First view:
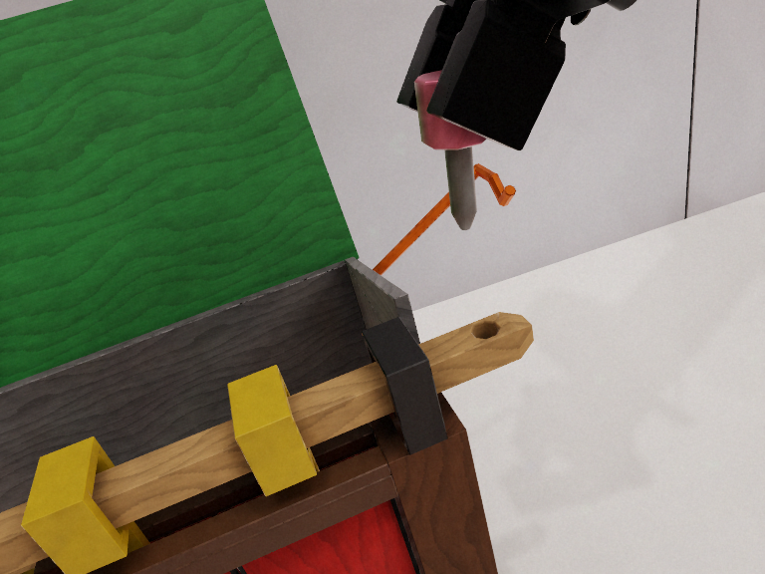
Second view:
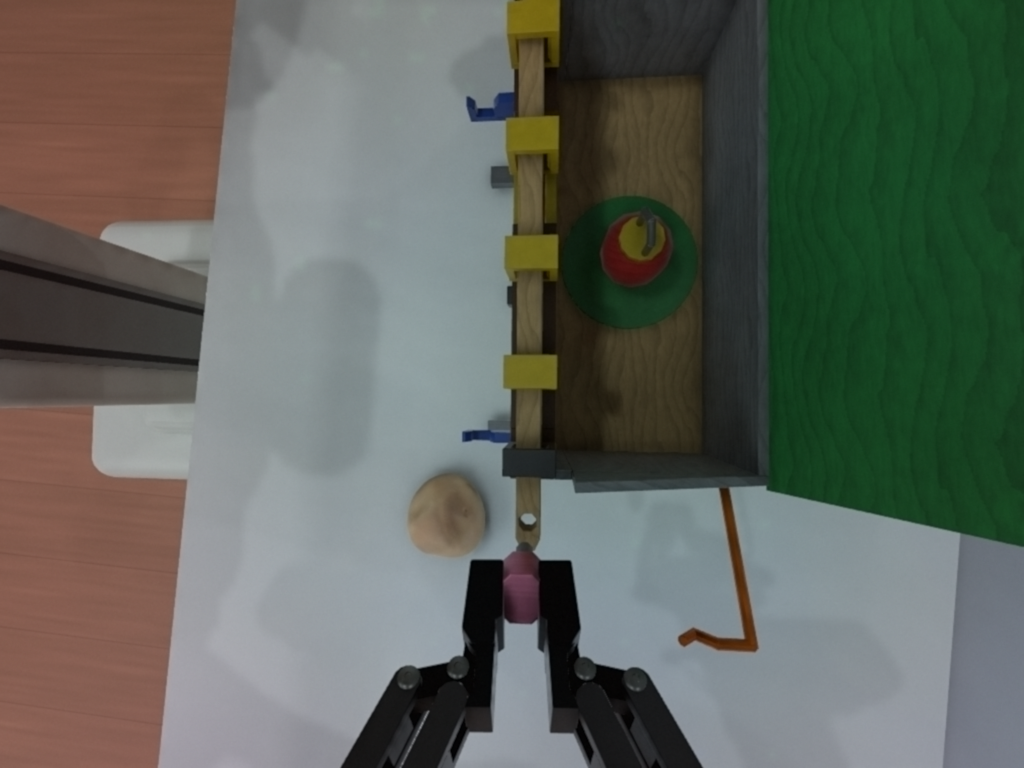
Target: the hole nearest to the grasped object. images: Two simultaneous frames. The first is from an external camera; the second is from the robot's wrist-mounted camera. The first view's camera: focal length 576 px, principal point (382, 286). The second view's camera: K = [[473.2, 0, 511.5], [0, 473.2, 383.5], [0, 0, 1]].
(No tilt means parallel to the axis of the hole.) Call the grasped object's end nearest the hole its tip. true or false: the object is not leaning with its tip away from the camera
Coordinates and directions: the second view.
true
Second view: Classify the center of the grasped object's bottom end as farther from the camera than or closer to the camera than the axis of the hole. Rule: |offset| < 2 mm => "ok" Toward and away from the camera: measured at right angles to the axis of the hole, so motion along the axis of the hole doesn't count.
ok
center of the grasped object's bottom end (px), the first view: (465, 229)
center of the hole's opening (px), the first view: (485, 329)
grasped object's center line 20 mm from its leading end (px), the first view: (457, 135)
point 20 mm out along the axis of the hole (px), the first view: (472, 257)
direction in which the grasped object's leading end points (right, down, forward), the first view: [0.15, 0.87, 0.48]
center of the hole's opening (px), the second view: (527, 522)
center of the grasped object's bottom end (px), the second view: (524, 545)
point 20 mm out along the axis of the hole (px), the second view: (524, 538)
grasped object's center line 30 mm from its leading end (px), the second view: (521, 595)
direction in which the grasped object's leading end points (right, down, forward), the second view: [0.06, -0.07, 1.00]
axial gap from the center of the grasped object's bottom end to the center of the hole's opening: 26.9 mm
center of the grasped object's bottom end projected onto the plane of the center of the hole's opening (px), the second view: (529, 521)
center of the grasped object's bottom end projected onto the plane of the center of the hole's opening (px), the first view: (483, 328)
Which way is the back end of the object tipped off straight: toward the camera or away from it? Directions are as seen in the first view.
The back end is tipped away from the camera.
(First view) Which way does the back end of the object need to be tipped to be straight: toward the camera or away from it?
The back end needs to be tipped toward the camera.
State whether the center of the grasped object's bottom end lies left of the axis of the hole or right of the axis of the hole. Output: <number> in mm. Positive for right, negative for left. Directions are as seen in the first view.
-0.4
